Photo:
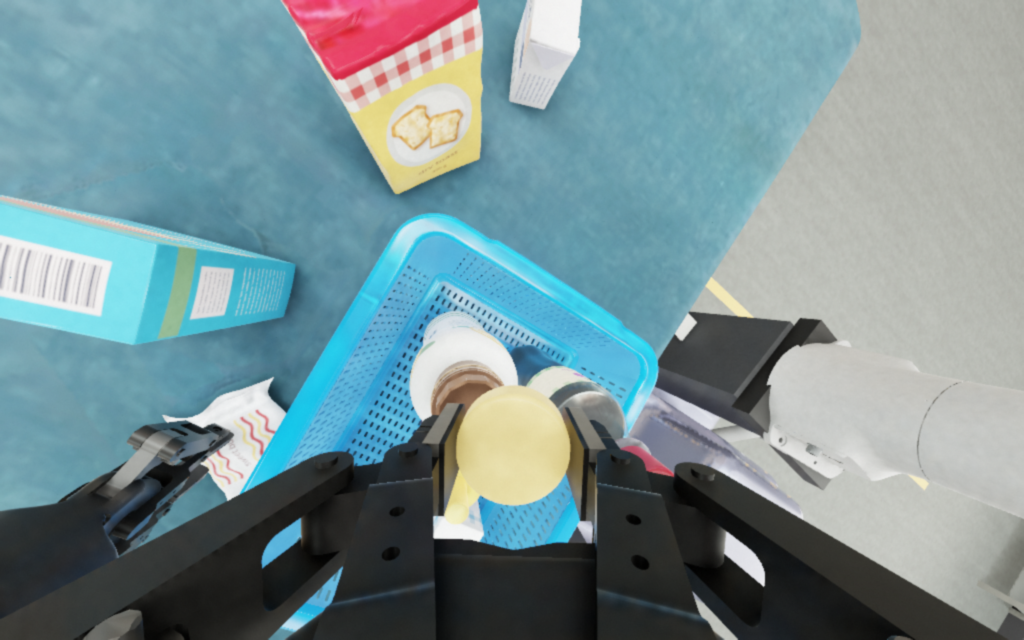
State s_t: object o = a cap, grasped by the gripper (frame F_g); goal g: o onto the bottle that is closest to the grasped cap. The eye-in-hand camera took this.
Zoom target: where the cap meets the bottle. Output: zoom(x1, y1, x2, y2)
zoom(420, 330, 630, 540)
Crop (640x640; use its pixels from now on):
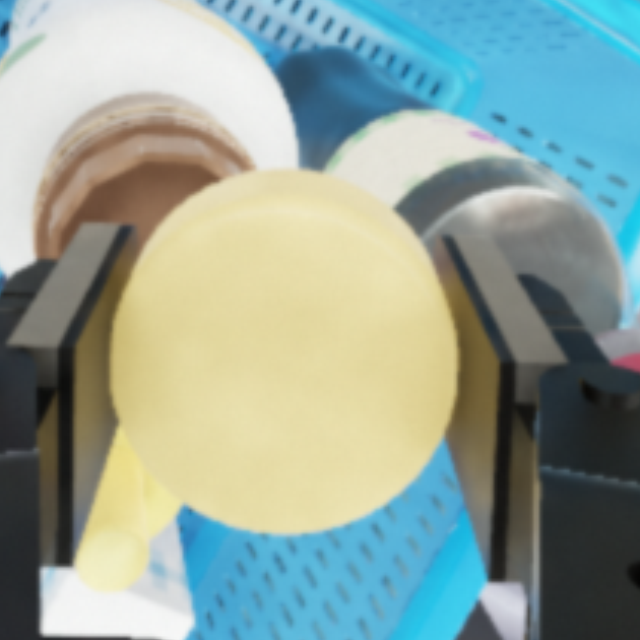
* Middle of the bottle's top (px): [161, 261]
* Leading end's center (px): [284, 319]
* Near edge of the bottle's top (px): [123, 159]
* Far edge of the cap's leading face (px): [332, 463]
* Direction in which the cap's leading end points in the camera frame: [0.02, -0.09, 1.00]
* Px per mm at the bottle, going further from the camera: 6.2
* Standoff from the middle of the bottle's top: 26.9 mm
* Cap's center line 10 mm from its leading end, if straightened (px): [303, 358]
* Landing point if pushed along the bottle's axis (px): [246, 240]
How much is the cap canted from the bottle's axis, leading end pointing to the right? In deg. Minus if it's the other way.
12
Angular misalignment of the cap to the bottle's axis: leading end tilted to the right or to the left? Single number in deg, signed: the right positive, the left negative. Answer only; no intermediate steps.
12
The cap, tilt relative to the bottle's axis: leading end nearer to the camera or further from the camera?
Further
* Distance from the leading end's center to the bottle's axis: 13.2 mm
